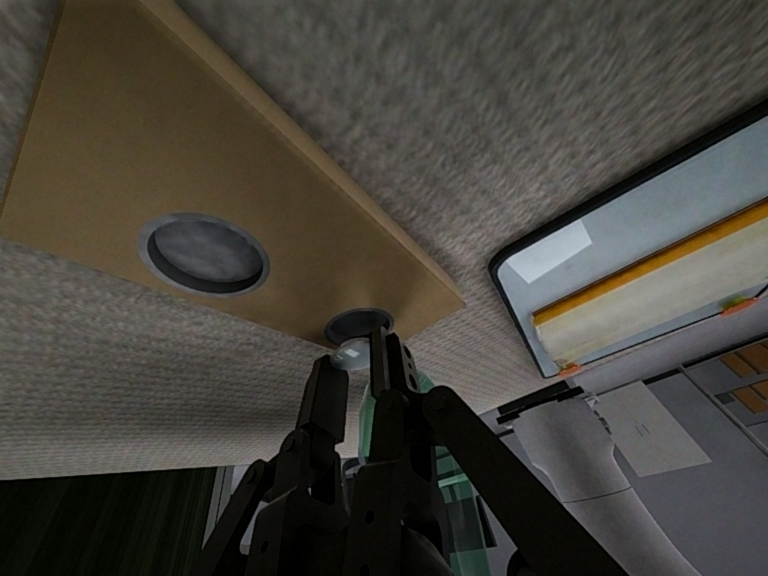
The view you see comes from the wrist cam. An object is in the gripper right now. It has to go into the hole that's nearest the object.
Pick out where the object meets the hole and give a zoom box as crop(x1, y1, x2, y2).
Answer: crop(280, 260, 420, 400)
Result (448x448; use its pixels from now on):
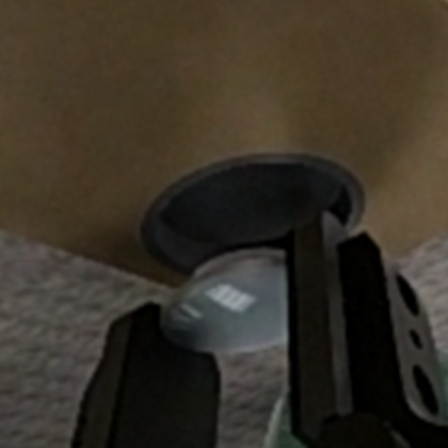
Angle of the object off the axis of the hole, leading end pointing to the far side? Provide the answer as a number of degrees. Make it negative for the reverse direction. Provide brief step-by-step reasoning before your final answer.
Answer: Leading end at x=246, y=277
10 mm back along its center line: x=255, y=333
If it were straight, that would be at x=253, y=332
The difference has a component of 0.8 px to the far side
At about 2.75 px/mm, that's 0.8 / 2.75 = 0.3 mm
Its rear end leans asin(0.3 / 10) = 2° that way, so its leading end points to the near side
Answer: -2
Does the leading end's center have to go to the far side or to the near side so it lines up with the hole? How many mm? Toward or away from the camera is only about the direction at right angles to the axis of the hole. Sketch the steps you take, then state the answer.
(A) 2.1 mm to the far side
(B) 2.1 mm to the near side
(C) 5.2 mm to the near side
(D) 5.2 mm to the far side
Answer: Leading end at x=246, y=277, hole at x=256, y=222
Gap along the axis ≈ 9.1 mm
Pushed straight in, it lands at x=239, y=232
Its miss has a component of 6.6 px to the far side
Scale that way ≈ 3.08 px/mm
Offset = 6.6 / 3.08 = 2.1 mm
Answer: B
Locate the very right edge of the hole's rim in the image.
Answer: x=351, y=206
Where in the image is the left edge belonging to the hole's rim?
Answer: x=157, y=239
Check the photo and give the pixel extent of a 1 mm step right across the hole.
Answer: 5.8
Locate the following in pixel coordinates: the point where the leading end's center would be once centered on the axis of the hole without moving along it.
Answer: x=263, y=268
